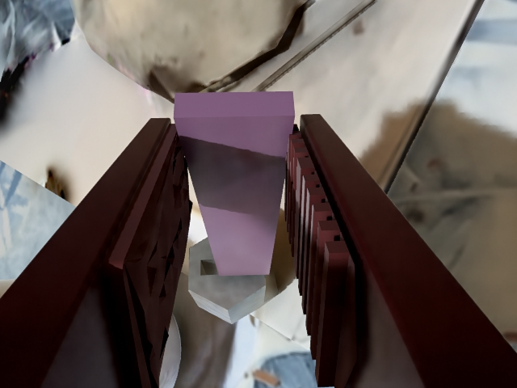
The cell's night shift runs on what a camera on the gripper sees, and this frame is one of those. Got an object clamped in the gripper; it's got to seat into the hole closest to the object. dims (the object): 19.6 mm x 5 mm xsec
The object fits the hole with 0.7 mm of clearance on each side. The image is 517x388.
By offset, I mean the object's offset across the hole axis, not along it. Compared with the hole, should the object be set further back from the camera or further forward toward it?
Further back
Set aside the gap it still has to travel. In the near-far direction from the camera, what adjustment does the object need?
Move it farther from the camera.
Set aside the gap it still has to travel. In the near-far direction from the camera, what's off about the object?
It's too near the camera.
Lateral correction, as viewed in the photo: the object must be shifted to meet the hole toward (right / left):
Left
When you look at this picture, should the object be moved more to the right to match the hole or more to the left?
left
